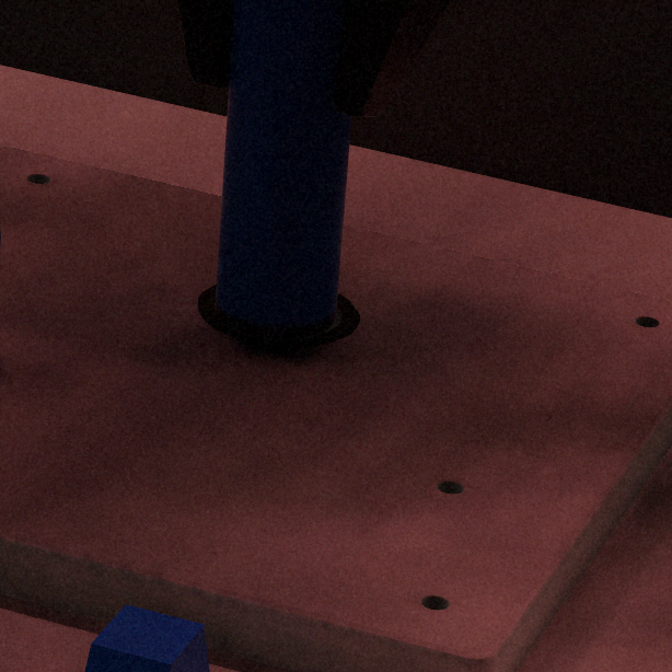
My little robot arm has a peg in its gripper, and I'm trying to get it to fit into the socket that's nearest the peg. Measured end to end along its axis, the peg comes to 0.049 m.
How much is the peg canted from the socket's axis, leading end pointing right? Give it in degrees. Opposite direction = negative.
+1.2
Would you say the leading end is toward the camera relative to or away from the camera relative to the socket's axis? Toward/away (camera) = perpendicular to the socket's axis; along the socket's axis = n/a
toward
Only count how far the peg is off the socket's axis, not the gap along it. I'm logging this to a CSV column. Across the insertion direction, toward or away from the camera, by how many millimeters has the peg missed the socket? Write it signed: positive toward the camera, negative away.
7
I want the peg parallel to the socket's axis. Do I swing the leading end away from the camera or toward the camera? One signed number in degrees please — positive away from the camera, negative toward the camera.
-1.0
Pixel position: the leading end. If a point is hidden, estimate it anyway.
(275, 315)
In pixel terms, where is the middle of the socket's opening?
(278, 310)
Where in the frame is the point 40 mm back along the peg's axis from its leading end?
(295, 33)
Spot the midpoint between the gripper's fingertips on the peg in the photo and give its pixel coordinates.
(298, 102)
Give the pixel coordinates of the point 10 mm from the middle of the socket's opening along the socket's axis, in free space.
(284, 242)
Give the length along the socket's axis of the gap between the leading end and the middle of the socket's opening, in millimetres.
3 mm
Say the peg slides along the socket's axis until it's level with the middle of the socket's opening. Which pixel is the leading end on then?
(273, 332)
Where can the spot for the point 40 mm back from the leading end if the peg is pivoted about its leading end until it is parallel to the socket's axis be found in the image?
(302, 31)
